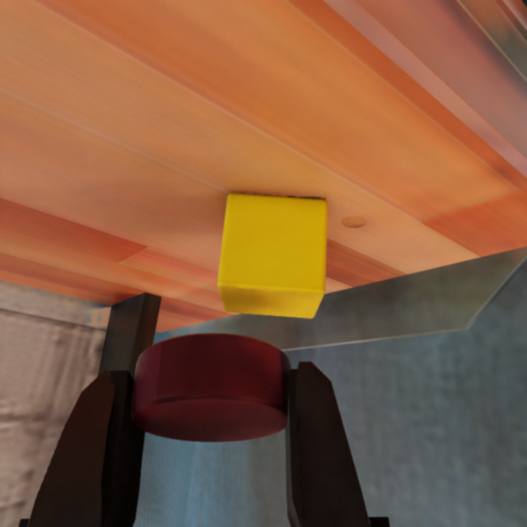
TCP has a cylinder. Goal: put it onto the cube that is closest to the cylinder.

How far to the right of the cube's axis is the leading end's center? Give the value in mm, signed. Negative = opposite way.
-14.2
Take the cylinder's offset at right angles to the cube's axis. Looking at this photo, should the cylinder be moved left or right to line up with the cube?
It should be moved right.
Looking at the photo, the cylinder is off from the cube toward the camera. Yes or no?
Yes
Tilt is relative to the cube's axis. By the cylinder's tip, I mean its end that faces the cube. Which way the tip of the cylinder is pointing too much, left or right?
It points too much to the left.
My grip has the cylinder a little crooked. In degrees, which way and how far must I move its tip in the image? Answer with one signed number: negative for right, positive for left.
-4.6°
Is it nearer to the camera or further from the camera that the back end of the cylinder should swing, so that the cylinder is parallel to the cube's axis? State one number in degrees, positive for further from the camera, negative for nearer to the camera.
13.8
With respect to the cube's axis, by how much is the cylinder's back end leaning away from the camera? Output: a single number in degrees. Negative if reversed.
-13.8
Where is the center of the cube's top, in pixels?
x=269, y=304
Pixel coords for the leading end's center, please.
x=215, y=363
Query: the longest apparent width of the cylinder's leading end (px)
152 px
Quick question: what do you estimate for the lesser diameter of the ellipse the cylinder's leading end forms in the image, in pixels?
58 px
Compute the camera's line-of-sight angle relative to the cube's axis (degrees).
74.6 deg
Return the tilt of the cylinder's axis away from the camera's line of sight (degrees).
68.2 deg
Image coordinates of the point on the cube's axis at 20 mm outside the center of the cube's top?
x=264, y=372
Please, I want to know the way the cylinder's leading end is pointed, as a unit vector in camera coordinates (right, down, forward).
[-0.02, -0.83, 0.56]
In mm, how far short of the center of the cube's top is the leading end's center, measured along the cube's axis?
19.2 mm
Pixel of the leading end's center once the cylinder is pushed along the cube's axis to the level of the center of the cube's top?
x=222, y=297
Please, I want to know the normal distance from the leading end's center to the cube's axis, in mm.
14.6 mm
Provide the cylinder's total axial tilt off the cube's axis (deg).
14.5 deg
